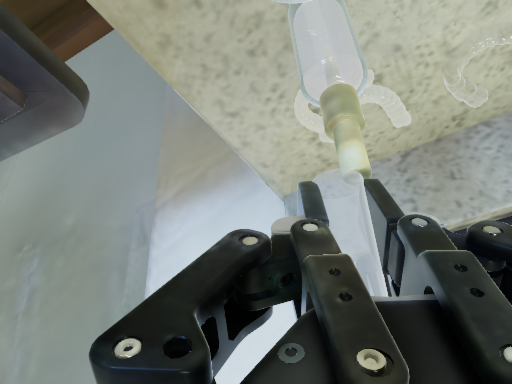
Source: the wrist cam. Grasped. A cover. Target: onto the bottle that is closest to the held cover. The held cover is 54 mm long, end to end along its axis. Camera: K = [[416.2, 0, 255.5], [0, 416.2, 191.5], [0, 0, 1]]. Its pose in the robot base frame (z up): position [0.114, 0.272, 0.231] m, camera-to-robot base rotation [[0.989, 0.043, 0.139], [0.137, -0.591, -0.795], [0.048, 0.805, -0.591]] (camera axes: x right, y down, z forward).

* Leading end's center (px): [336, 184]
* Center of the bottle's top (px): [357, 177]
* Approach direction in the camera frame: [-0.05, -0.81, 0.59]
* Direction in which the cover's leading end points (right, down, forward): [-0.03, -0.82, 0.58]
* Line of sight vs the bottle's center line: 54°
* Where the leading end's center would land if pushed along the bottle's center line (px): [334, 175]
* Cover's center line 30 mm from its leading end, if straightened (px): [350, 250]

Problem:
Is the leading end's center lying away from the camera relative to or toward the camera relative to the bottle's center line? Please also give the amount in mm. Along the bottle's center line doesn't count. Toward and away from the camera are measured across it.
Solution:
Toward, 4.4 mm

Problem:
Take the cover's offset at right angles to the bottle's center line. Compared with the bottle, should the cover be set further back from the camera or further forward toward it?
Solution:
Further back

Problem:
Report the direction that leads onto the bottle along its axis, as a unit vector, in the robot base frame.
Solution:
[0.00, 0.00, -1.00]

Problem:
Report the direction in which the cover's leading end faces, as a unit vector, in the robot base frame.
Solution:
[0.01, 0.02, -1.00]

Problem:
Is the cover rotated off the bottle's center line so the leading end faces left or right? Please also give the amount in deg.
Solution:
Right, 1°

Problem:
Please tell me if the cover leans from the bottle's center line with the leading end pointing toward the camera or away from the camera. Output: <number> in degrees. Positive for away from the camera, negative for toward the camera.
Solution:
-1

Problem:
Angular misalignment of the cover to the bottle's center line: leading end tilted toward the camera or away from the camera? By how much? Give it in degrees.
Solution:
Toward, 1°

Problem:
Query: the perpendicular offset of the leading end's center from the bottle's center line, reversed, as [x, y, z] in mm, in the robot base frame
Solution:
[9.8, -0.2, 0.0]
